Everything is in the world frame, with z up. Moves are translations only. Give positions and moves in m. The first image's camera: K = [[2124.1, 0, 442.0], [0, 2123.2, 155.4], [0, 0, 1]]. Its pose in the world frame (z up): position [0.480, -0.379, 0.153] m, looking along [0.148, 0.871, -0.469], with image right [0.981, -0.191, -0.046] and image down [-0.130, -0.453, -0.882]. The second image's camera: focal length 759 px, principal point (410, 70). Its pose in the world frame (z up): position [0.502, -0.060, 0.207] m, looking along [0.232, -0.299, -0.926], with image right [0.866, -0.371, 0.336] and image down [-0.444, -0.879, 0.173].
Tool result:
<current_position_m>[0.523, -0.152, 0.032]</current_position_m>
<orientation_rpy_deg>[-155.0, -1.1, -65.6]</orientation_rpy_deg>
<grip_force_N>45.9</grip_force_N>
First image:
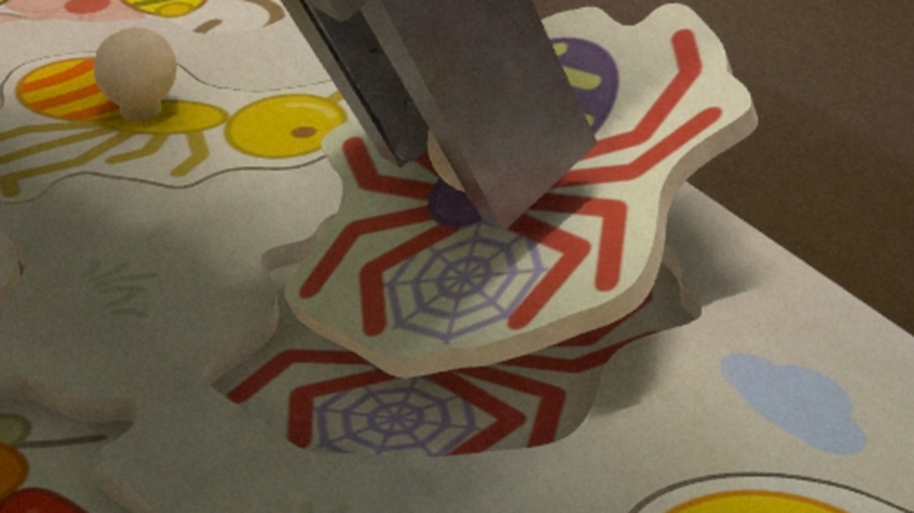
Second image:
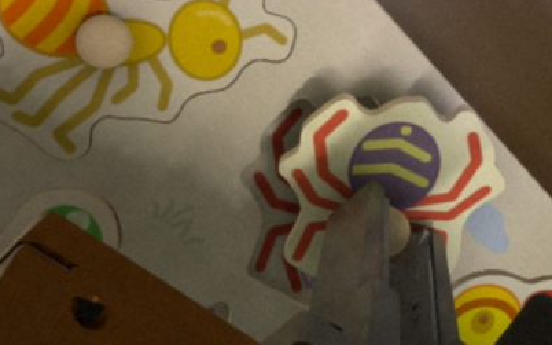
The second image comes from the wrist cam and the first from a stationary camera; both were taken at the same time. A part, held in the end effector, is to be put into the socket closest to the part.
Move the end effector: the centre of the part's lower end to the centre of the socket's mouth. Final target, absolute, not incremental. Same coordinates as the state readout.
[0.513, -0.155, 0.016]
